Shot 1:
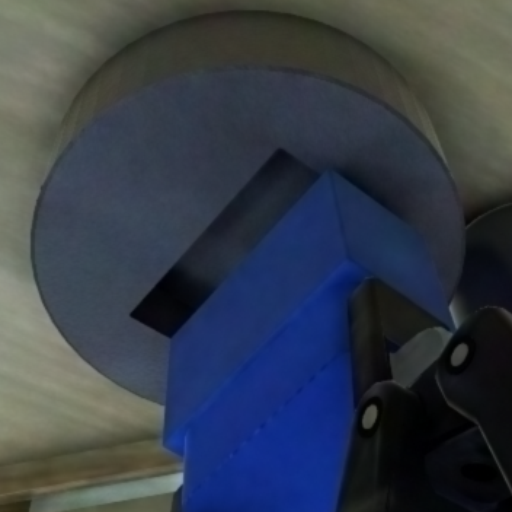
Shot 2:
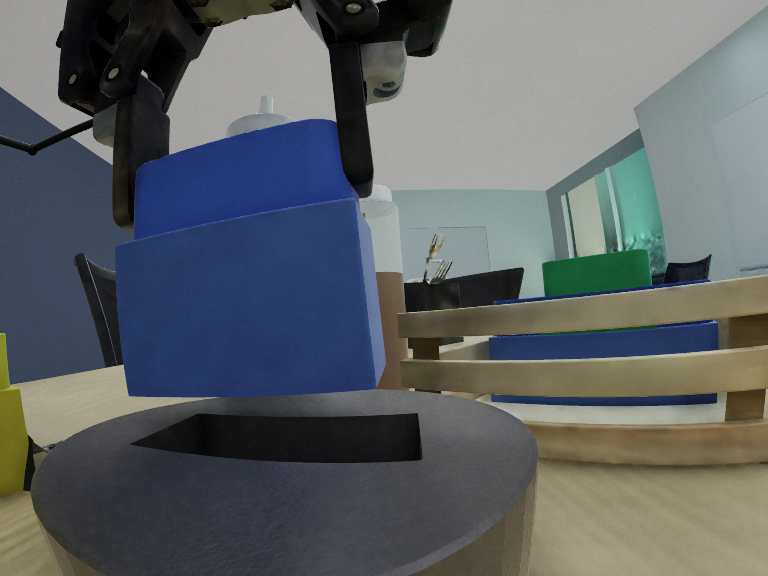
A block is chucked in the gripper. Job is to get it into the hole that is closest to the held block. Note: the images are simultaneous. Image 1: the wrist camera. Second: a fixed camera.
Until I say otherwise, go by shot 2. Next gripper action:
Swing the block's tail end 3 degrees right, pivoting on its leading end. Shift the block 4 mm right and 10 mm to the near side. Then push it straight in.

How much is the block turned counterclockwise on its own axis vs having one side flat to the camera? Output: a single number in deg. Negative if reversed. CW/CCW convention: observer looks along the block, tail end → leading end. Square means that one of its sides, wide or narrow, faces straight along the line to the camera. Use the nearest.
-25
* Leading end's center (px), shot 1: (293, 290)
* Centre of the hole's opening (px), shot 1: (250, 267)
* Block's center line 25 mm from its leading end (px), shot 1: (300, 354)
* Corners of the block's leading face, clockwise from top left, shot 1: (329, 167), (425, 237), (262, 395), (168, 340)
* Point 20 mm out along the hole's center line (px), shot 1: (252, 317)
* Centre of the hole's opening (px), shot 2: (279, 434)
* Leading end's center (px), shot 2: (258, 382)
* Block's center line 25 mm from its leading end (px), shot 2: (246, 283)
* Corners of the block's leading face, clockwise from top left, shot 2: (127, 396), (190, 375), (386, 363), (376, 389)
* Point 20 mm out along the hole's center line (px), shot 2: (270, 349)
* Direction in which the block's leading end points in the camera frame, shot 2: [0.11, 0.99, -0.04]
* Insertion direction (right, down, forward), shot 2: [0.07, 1.00, -0.07]
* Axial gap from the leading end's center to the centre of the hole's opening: 11 mm
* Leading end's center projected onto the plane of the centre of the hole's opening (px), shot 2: (263, 425)
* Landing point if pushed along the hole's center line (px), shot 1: (290, 263)

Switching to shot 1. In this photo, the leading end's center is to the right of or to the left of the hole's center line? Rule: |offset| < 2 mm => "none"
Right

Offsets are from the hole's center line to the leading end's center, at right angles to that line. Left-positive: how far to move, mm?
10 mm
